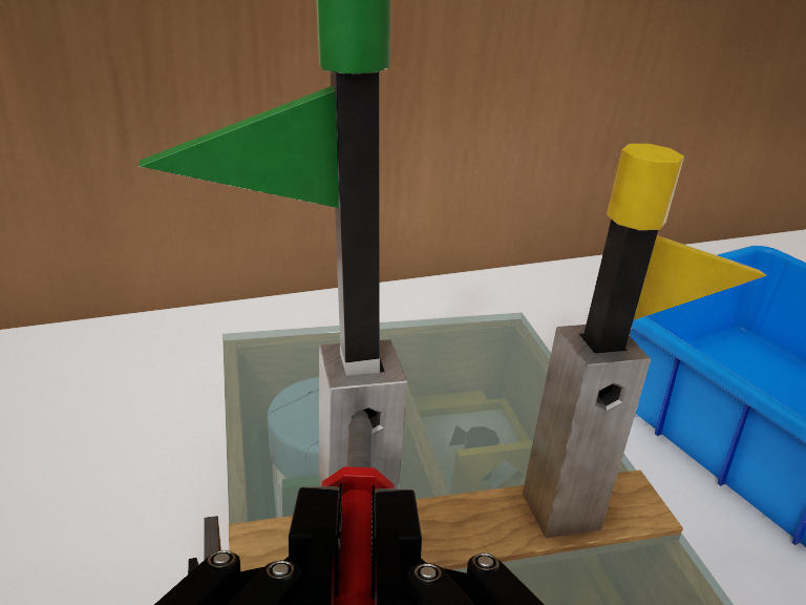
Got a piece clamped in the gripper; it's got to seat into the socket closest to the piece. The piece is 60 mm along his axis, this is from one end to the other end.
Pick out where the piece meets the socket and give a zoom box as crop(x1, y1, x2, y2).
crop(290, 380, 430, 520)
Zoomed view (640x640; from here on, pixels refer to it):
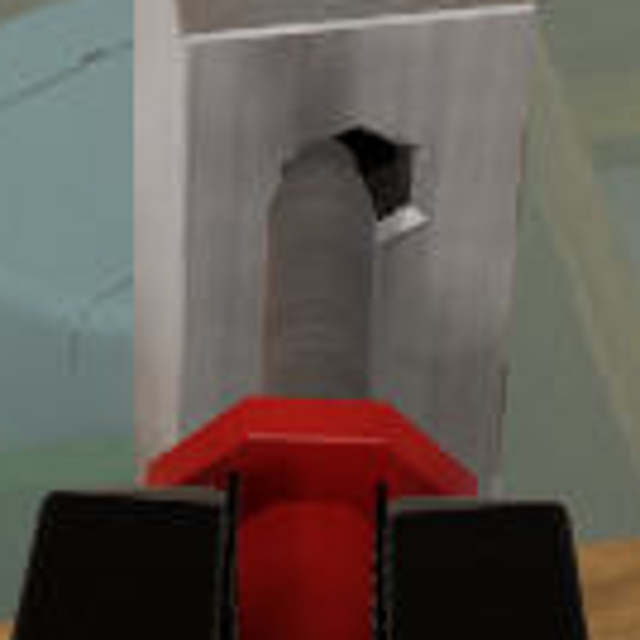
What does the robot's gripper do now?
Swing the piece's back end 11.5 degrees right and 2.8 degrees away from the camera, pivoting on its leading end. Move the piece 1 mm right and 4 mm away from the camera. Then slide it straight in.
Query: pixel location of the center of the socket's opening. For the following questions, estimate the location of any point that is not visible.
[354, 191]
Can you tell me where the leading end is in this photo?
[323, 158]
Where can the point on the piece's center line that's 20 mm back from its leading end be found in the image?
[313, 414]
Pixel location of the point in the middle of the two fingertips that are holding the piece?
[307, 562]
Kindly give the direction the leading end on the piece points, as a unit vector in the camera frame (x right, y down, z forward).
[-0.03, -0.51, 0.86]
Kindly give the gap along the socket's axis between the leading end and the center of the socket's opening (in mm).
1
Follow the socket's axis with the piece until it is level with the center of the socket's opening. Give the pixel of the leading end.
[320, 149]
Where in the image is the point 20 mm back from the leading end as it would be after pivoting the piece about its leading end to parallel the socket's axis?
[394, 409]
